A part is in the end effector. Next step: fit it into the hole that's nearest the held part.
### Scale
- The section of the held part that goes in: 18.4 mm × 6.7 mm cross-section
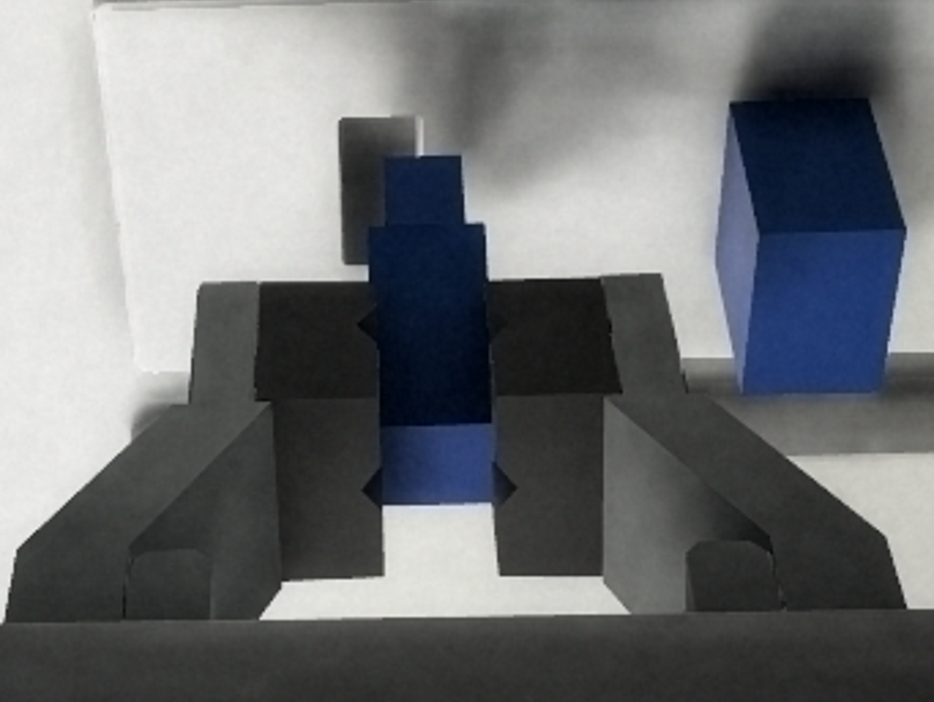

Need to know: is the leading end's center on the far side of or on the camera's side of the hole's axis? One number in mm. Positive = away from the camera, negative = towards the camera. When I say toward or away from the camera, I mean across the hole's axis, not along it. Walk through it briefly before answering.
Leading end at (425, 231), hole at (381, 193)
Gap along the axis ≈ 8.3 mm
Pushed straight in, it lands at (420, 162)
Its miss has a component of 28.4 px towards the camera
Scale that way ≈ 7.61 px/mm
Offset = 28.4 / 7.61 = 3.7 mm
Final answer: -3.7
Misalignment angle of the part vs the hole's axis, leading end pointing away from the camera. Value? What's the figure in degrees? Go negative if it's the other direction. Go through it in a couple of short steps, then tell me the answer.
Leading end at (425, 231)
20 mm back along its center line: (434, 413)
If it were straight, that would be at (438, 418)
The difference has a component of 4.5 px towards the camera
At about 7.84 px/mm, that's 4.5 / 7.84 = 0.6 mm
Its back end leans asin(0.6 / 20) = 2° that way, so its leading end points away from the camera
Final answer: 2
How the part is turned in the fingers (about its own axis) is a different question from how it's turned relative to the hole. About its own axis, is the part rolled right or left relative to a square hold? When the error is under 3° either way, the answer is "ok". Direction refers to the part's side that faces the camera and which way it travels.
ok
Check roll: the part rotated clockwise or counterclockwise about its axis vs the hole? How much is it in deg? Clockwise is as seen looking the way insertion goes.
counterclockwise, 1°
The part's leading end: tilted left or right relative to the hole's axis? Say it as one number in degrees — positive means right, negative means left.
1
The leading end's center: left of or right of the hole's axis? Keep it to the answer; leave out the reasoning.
right
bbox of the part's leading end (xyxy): [382, 154, 465, 304]
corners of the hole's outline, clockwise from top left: (337, 118), (421, 116), (424, 263), (343, 266)
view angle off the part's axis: 46°
